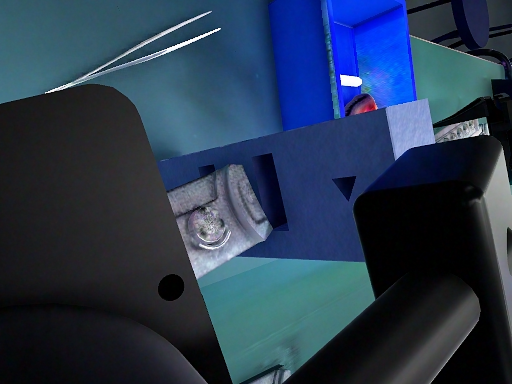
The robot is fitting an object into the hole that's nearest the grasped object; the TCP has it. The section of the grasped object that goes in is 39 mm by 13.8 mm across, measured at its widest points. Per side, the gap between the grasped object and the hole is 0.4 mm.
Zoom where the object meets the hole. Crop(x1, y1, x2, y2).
crop(190, 120, 360, 290)
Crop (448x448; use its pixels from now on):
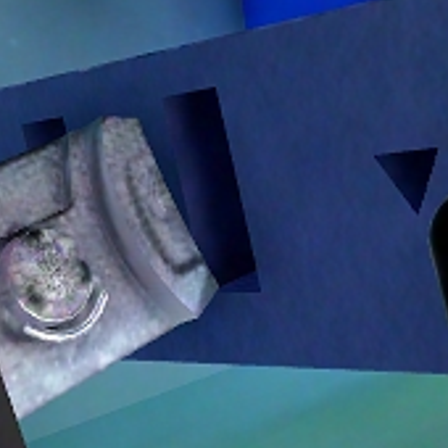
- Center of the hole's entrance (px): x=210, y=193
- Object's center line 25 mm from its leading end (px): x=52, y=264
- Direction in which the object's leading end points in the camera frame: [0.70, -0.34, 0.63]
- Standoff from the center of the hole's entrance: 14.7 mm
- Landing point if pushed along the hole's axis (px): x=209, y=193
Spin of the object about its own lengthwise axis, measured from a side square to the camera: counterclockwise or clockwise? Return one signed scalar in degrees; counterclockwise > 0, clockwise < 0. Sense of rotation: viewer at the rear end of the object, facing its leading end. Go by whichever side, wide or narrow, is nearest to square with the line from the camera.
-1
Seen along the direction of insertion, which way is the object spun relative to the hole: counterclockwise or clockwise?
It's spun counterclockwise.
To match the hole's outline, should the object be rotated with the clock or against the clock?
with
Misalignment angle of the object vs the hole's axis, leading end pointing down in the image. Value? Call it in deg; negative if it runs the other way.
-5
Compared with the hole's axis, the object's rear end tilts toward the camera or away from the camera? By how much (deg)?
Away, 5°
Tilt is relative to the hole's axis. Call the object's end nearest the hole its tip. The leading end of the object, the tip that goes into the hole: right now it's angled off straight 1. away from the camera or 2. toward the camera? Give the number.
2
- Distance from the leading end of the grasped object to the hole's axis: 0.3 mm
